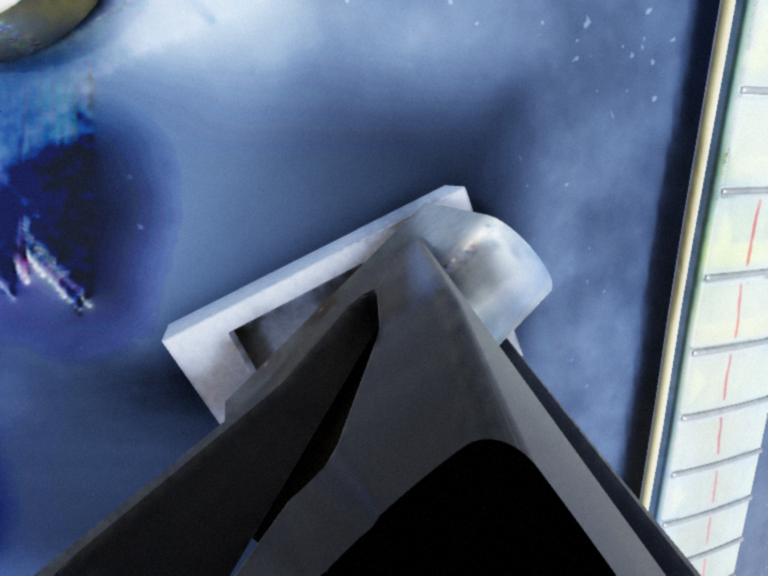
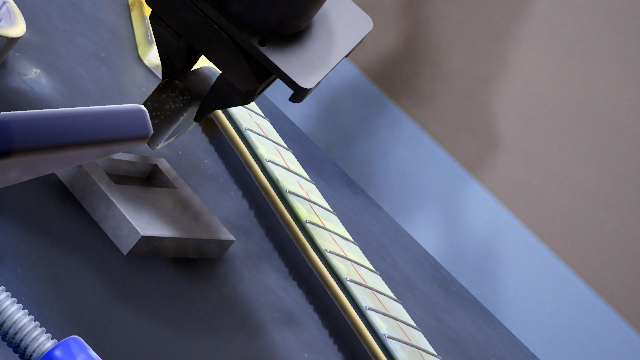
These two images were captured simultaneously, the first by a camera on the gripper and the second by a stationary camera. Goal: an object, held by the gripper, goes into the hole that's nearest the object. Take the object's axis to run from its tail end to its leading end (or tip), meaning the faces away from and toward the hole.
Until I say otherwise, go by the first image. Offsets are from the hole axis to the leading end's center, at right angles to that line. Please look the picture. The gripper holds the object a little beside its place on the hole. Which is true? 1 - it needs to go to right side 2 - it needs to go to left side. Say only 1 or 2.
1

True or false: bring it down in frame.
True

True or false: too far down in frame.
False

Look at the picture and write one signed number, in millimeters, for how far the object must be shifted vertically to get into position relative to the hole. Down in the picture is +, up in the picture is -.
+3.9 mm

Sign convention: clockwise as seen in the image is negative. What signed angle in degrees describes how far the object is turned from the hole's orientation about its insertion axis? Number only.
18

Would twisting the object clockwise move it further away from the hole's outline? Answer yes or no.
No

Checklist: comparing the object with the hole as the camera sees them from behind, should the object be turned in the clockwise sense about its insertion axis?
Yes
